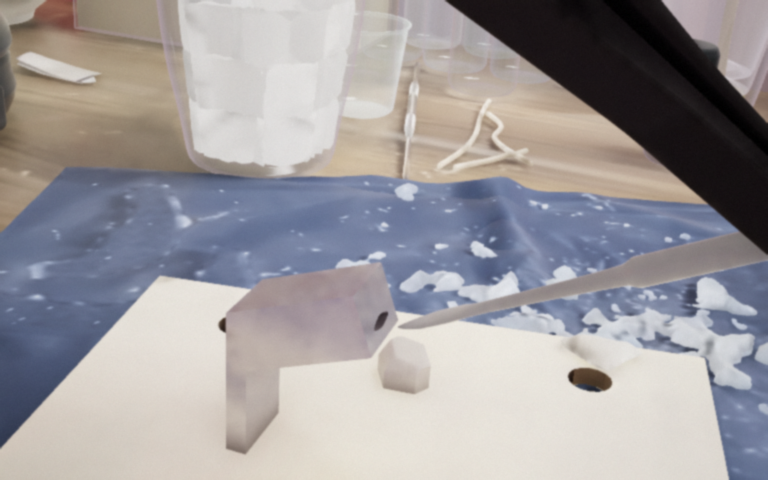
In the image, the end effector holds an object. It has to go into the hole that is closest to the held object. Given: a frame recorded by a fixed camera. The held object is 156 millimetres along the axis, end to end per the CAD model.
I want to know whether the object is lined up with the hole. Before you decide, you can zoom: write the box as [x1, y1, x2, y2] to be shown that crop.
[370, 270, 550, 450]
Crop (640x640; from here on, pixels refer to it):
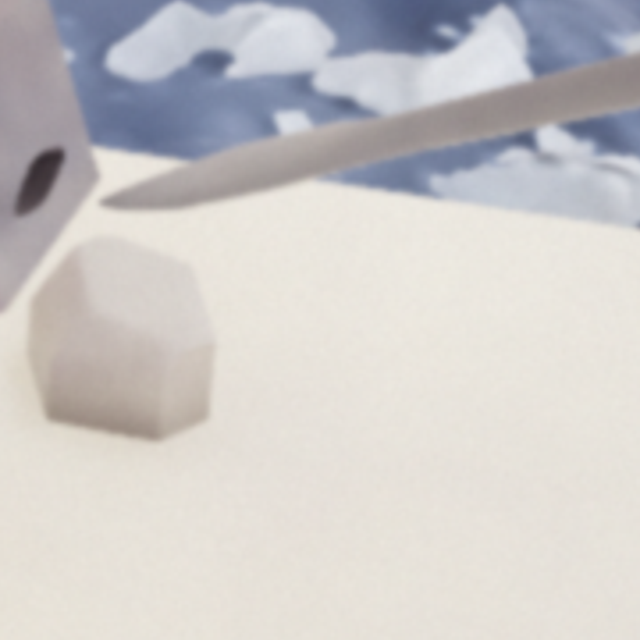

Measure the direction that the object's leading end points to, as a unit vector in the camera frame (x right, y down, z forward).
[-0.78, 0.22, 0.58]

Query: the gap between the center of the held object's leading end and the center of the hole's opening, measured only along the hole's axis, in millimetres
3.2 mm

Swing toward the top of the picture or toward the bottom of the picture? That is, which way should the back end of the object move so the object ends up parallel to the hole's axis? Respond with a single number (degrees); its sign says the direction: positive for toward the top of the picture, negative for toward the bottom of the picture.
-5

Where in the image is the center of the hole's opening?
(39, 179)

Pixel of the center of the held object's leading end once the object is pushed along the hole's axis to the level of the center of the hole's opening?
(47, 208)

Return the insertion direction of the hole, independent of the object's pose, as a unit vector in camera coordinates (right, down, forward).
[-0.91, 0.14, 0.40]

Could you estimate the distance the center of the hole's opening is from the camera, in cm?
19.5 cm

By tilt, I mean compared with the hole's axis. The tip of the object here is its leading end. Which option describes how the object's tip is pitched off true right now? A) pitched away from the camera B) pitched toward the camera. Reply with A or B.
A
